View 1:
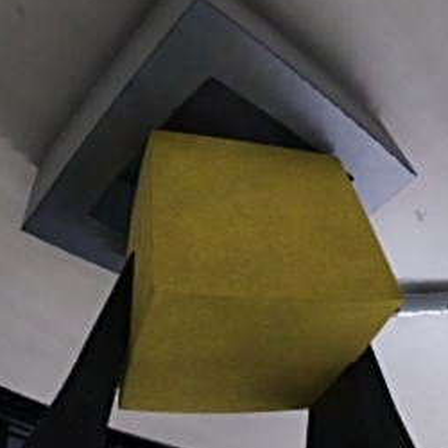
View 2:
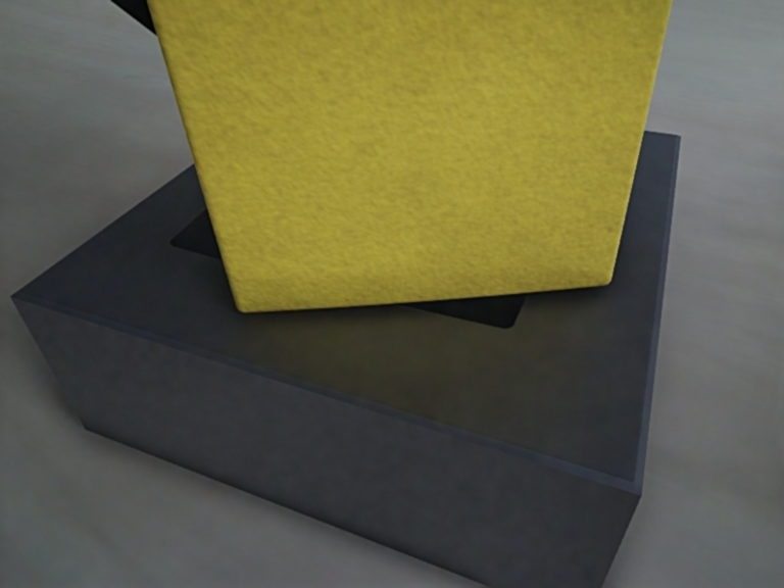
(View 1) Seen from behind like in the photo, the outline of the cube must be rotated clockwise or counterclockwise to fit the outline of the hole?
clockwise
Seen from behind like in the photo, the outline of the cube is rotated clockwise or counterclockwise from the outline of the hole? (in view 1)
counterclockwise
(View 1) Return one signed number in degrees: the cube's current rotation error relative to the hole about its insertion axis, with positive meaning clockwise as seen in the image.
-26
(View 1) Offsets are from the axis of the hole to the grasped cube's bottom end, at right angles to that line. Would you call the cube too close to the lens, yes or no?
No
